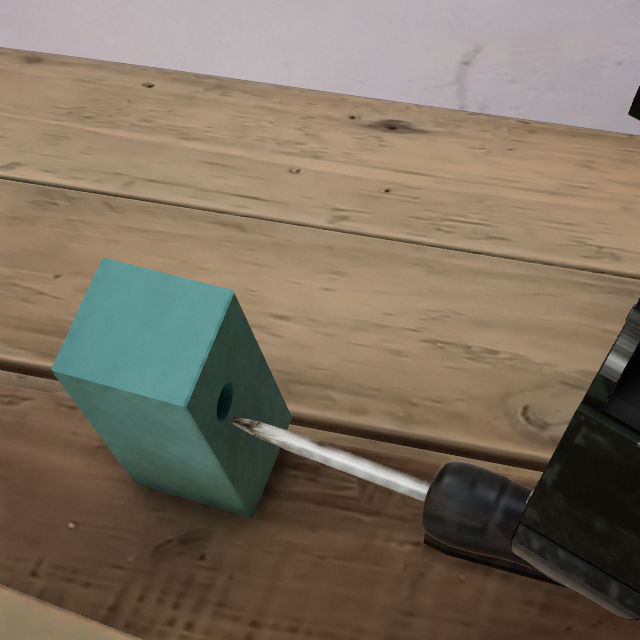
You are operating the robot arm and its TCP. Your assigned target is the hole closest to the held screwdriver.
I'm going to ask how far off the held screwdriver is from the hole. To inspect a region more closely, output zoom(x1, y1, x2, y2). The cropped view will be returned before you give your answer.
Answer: zoom(200, 310, 400, 510)
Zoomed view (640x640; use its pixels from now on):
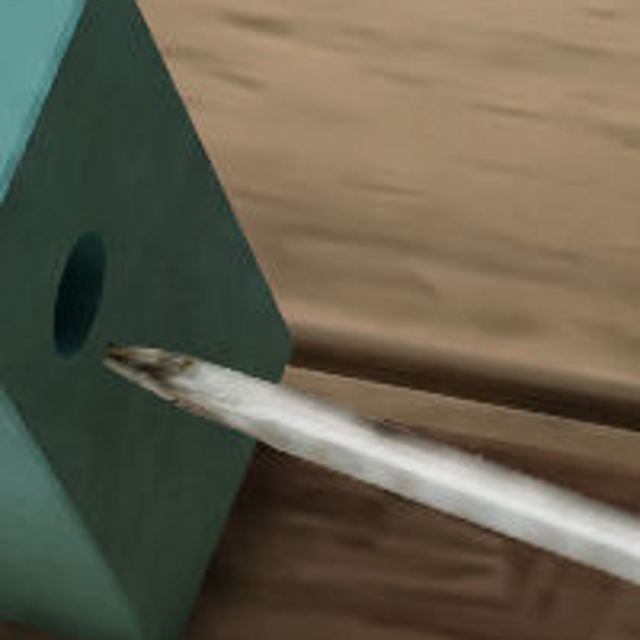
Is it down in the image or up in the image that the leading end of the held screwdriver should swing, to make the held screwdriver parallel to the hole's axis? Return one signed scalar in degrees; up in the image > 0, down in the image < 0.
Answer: -5
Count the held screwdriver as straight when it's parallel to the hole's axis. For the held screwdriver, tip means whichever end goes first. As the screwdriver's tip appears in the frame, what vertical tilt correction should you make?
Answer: Tip tilted down
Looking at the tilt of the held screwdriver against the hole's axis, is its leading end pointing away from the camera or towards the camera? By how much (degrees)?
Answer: away, 4 deg
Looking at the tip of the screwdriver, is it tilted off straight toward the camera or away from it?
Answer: Away
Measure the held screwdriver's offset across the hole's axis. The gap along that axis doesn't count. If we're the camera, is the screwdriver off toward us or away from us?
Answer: away from us
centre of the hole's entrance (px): (79, 294)
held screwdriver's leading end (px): (106, 353)
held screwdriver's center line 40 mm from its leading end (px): (591, 534)
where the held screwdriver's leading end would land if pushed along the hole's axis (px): (81, 346)
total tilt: 6 deg
